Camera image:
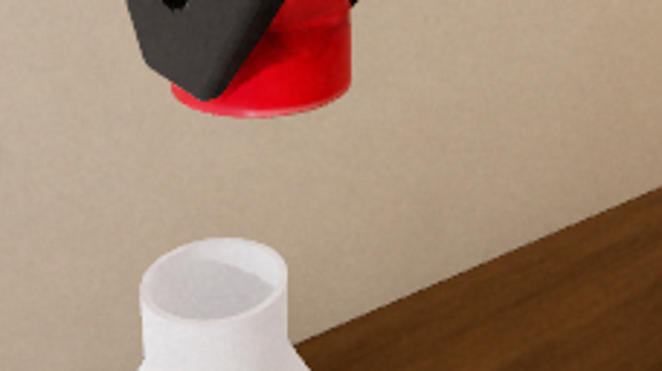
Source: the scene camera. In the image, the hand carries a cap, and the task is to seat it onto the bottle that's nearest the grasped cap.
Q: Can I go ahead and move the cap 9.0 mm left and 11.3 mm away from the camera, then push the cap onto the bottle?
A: Not yet. That move goes the wrong way. Shift the cap 9.0 mm left and 11.3 mm towards the camera. Then push it straight on.
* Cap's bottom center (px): (263, 83)
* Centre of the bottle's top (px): (215, 277)
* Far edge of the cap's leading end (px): (260, 54)
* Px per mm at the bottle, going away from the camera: 3.5
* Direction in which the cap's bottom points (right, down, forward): [-0.04, 0.95, 0.32]
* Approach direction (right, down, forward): [-0.06, 0.94, 0.33]
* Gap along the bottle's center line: 31.7 mm
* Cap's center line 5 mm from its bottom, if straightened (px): (263, 56)
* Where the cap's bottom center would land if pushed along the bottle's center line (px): (265, 236)
